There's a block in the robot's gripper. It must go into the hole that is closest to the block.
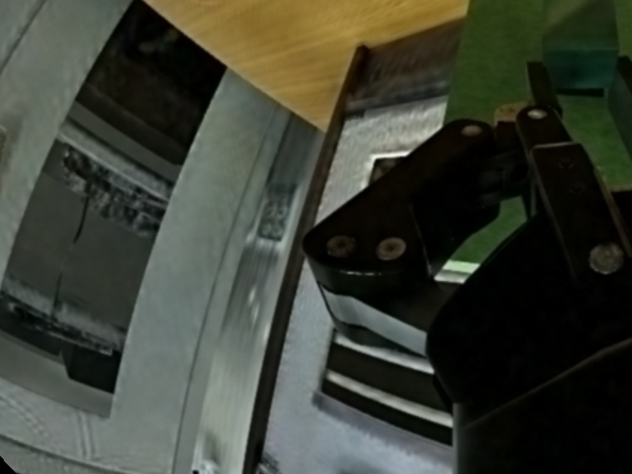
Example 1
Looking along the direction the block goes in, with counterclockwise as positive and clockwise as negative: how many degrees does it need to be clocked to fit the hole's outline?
-4°
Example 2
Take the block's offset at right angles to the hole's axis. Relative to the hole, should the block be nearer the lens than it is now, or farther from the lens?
Farther
